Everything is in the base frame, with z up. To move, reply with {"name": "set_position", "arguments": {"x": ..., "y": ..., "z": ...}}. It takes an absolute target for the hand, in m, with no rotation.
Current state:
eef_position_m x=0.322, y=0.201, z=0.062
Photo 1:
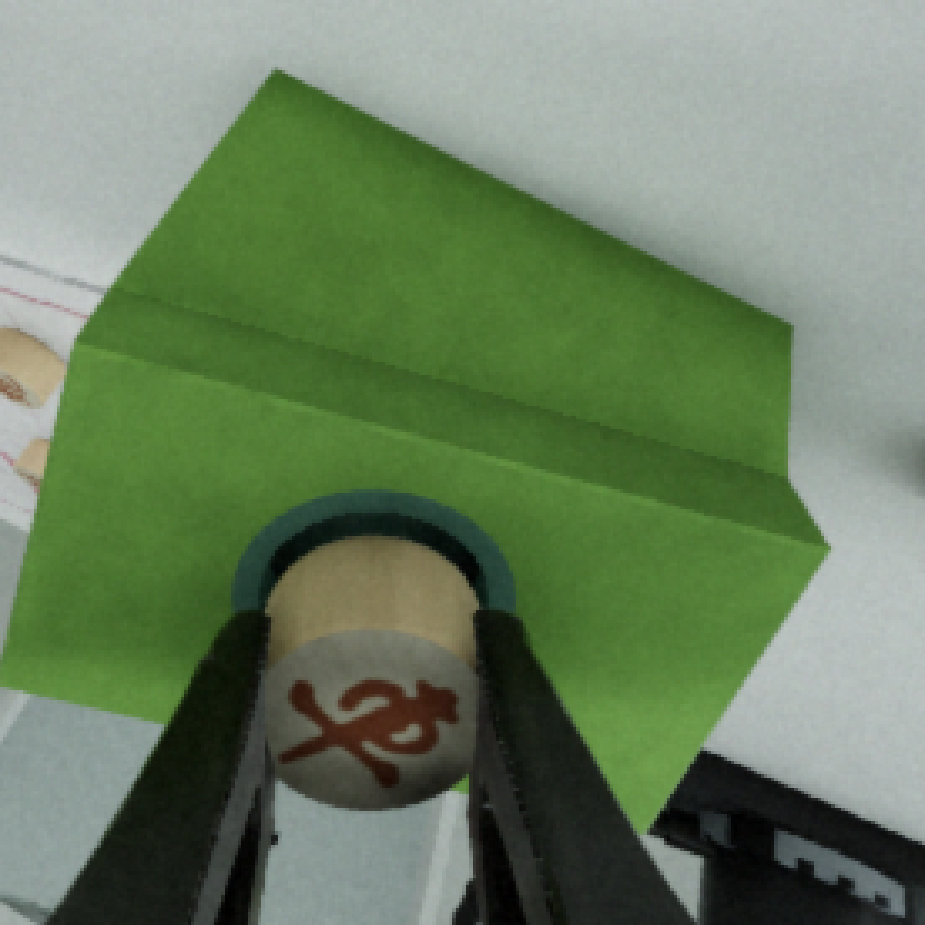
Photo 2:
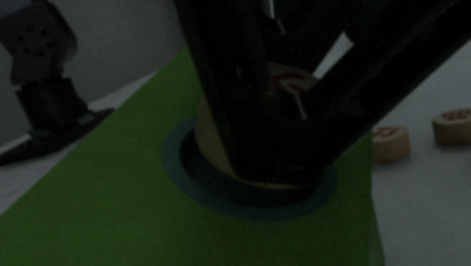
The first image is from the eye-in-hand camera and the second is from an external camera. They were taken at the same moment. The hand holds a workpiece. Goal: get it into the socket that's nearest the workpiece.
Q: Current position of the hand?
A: x=0.322, y=0.201, z=0.062
